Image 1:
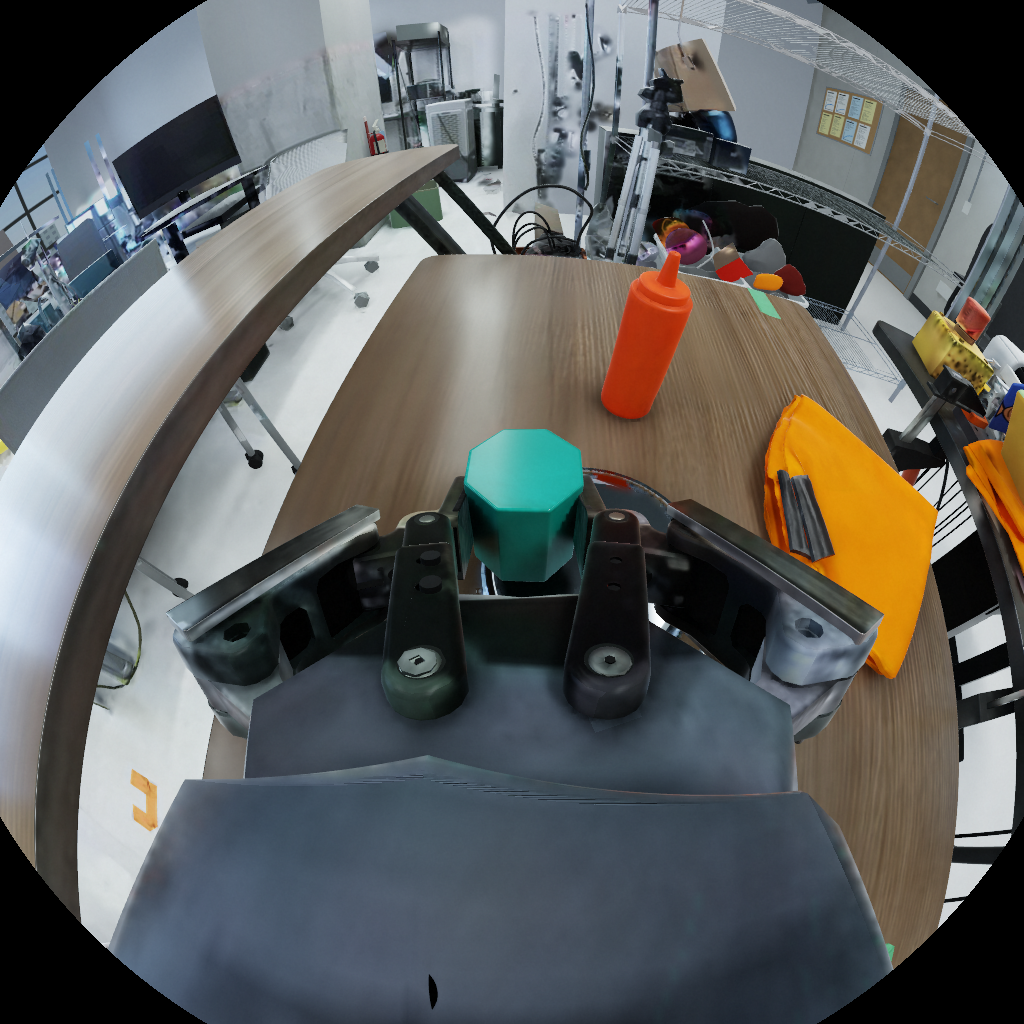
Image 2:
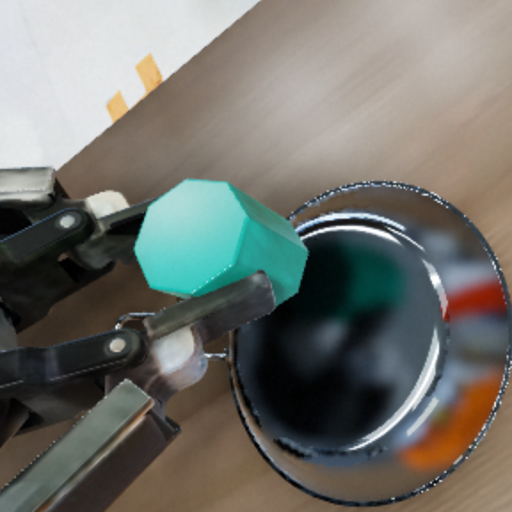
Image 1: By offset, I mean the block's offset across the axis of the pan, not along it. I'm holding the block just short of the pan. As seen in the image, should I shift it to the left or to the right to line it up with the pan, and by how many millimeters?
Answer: To the right, 30.5 mm

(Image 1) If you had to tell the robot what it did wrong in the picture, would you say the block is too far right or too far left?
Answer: I'd say it's too far left.

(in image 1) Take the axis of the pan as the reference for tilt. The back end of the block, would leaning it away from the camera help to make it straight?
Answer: No

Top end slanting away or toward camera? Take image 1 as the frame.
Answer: away

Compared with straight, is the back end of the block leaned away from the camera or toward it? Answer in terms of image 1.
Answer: Away from the camera

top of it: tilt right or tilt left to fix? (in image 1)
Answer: right

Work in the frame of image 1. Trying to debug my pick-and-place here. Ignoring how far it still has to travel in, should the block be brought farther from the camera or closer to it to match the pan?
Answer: Farther
